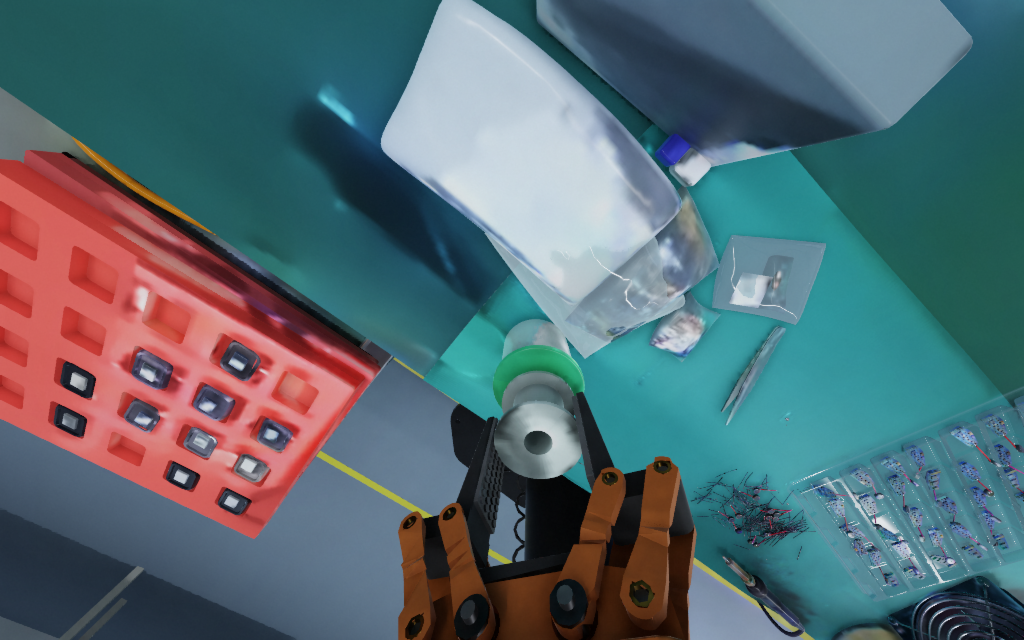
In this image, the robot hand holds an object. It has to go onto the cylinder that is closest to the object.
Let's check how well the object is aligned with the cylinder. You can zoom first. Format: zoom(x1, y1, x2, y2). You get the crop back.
zoom(440, 310, 620, 490)
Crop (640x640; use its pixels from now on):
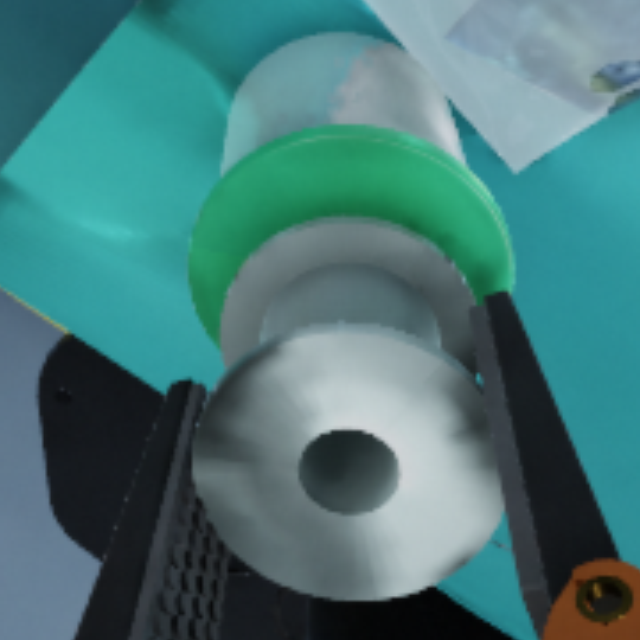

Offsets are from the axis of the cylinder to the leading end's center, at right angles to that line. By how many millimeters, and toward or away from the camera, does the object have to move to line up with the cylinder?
5 mm toward the camera.

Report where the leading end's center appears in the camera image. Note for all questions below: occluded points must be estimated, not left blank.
(349, 333)

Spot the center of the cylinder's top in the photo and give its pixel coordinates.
(349, 279)

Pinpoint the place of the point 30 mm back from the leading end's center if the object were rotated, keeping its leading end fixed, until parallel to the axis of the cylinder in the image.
(352, 447)

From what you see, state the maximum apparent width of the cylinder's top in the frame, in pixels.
329 px

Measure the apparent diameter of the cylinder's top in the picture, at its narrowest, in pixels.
274 px

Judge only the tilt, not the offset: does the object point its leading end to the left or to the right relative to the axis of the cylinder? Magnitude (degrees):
Right, 1.0°

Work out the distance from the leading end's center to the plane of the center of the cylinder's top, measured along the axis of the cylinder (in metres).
0.010 m

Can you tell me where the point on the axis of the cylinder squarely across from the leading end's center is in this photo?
(350, 310)

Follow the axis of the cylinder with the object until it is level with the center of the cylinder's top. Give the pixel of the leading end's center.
(348, 301)

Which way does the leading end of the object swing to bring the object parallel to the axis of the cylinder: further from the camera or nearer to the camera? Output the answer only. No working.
Nearer

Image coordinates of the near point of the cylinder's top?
(345, 132)

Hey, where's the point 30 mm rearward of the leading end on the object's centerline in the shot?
(349, 432)
